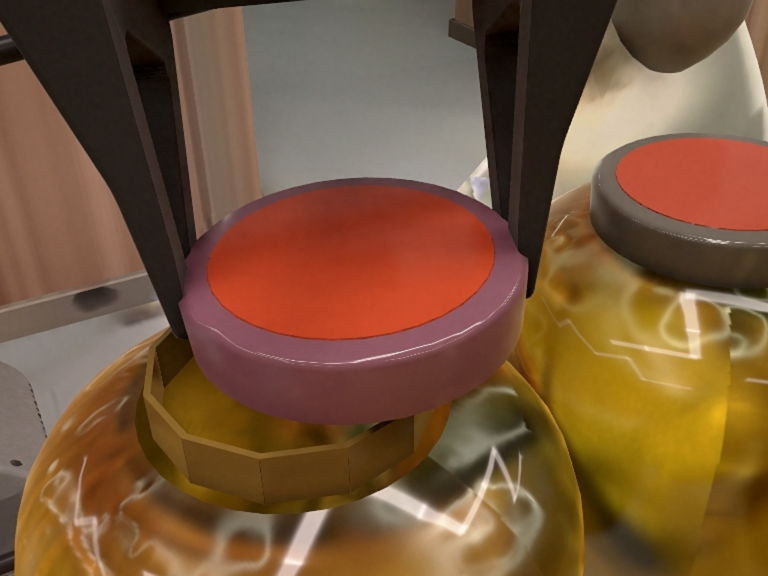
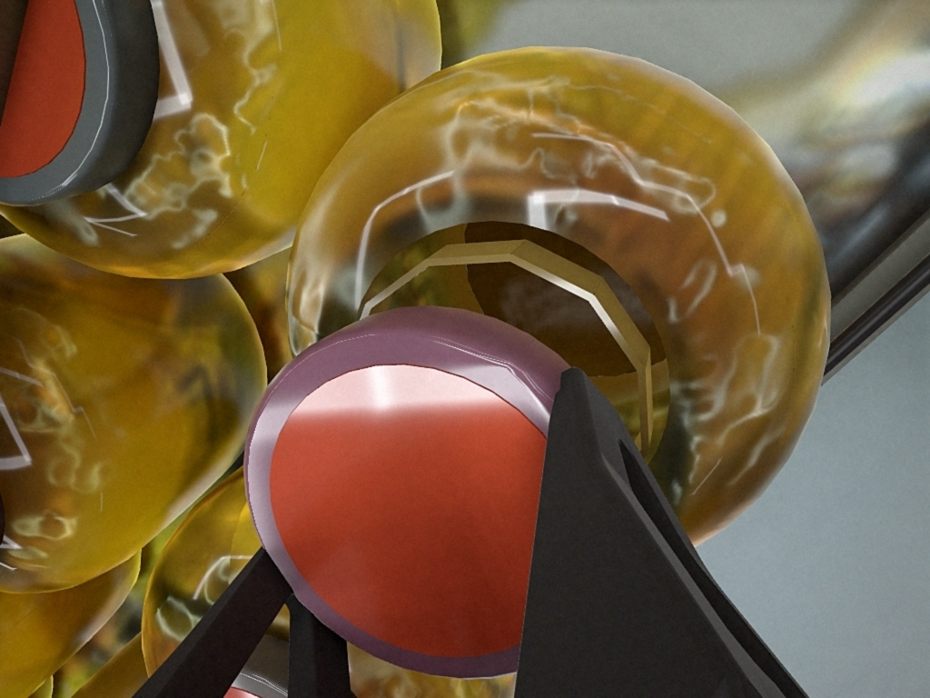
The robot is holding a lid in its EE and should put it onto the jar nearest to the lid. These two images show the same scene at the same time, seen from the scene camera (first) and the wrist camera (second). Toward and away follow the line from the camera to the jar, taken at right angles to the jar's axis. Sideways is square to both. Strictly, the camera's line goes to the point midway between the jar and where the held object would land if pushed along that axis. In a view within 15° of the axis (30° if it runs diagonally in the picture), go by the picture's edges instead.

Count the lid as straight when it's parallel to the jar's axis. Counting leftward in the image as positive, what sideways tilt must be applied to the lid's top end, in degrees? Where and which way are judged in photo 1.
-2.7°

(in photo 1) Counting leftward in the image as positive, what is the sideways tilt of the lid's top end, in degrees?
2.7°

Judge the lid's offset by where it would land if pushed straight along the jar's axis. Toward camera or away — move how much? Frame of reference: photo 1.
8.0 mm toward the camera.

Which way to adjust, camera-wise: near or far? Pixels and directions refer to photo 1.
Near.

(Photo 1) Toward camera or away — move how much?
8.0 mm toward the camera.

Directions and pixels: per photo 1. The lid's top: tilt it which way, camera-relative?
Away from the camera.

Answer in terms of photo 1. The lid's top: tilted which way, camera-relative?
Toward the camera.

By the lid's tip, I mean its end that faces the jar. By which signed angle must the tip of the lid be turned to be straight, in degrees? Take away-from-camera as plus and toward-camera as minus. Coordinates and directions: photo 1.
-1.5°

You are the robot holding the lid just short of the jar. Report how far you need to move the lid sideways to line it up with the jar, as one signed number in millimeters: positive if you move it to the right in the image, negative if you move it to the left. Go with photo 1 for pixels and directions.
-14.3 mm
